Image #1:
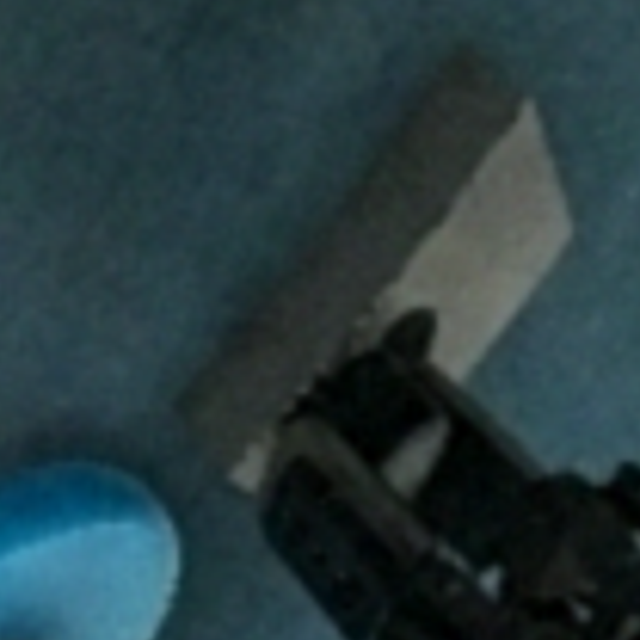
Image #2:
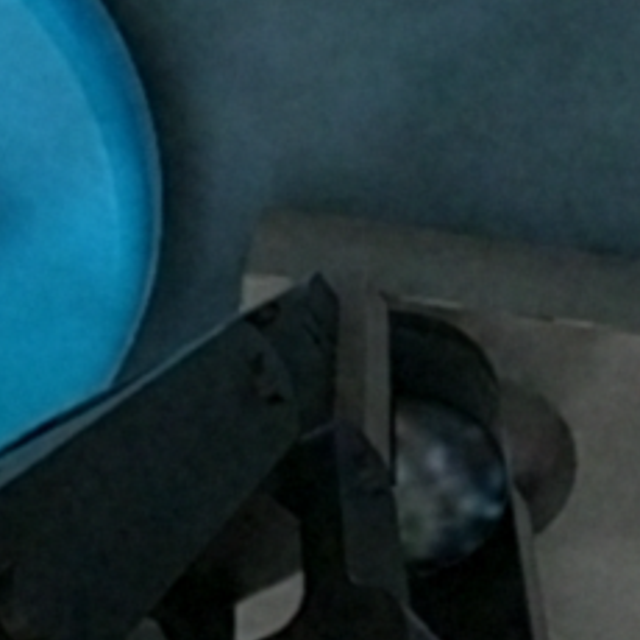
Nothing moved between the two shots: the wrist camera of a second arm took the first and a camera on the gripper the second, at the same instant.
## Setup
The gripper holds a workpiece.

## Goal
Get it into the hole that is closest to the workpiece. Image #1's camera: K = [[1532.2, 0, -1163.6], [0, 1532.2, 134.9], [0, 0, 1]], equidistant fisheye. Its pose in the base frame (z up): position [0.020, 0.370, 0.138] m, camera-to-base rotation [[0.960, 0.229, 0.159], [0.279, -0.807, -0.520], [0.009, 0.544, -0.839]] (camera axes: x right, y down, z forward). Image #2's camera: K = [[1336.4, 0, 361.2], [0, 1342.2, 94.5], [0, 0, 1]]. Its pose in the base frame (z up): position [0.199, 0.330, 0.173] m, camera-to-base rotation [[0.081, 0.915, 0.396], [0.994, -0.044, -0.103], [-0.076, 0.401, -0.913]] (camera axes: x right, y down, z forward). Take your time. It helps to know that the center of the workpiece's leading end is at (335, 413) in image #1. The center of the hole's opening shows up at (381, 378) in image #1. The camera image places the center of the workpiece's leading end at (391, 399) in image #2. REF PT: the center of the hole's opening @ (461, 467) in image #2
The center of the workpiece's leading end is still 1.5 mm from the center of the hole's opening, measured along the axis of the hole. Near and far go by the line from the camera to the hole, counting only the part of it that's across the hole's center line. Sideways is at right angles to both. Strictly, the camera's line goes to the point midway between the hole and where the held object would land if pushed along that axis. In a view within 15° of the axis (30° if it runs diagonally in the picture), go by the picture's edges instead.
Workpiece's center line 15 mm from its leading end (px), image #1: (383, 467)
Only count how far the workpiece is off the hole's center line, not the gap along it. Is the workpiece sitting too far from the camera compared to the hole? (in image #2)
No
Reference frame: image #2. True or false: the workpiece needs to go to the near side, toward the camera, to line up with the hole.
False
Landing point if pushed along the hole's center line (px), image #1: (330, 407)
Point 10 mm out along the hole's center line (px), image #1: (412, 413)
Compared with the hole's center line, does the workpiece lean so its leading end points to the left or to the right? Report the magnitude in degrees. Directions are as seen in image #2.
Left, 2°
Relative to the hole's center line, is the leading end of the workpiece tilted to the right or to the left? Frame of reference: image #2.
Left
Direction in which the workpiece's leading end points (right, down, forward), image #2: [0.04, -0.42, 0.91]
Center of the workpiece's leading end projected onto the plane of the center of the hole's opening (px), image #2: (392, 392)
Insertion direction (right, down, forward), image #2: [0.08, -0.40, 0.91]
